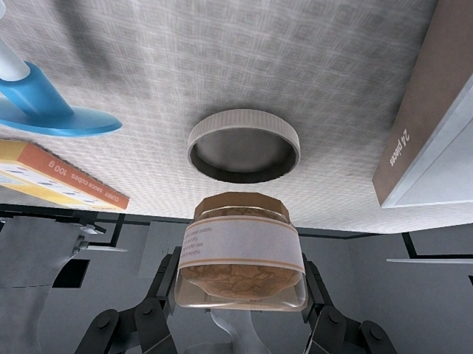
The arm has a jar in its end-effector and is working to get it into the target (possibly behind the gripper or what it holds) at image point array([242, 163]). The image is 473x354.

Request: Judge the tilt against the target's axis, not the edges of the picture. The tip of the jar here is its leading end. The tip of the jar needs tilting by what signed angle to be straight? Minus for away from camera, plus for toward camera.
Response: +10°

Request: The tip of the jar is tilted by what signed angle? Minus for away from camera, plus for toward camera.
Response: -10°

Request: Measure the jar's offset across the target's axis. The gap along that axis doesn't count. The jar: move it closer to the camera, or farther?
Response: Closer
